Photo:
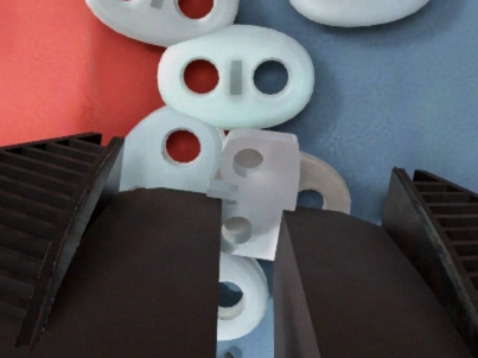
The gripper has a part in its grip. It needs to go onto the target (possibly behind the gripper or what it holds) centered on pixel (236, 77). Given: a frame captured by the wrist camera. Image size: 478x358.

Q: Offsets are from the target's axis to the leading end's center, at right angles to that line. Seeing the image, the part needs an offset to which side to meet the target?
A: The left
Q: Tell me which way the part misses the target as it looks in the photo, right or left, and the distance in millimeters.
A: Right, 2 millimeters
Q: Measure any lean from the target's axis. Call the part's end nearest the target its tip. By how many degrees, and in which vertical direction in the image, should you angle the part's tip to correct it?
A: 14.9° down
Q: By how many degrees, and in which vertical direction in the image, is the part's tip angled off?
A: 14.9° up
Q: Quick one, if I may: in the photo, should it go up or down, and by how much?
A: Up, 15 mm
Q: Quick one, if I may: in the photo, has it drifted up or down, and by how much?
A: Down, 15 mm
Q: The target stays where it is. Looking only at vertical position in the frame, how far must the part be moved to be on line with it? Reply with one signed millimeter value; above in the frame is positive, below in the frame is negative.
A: +15 mm
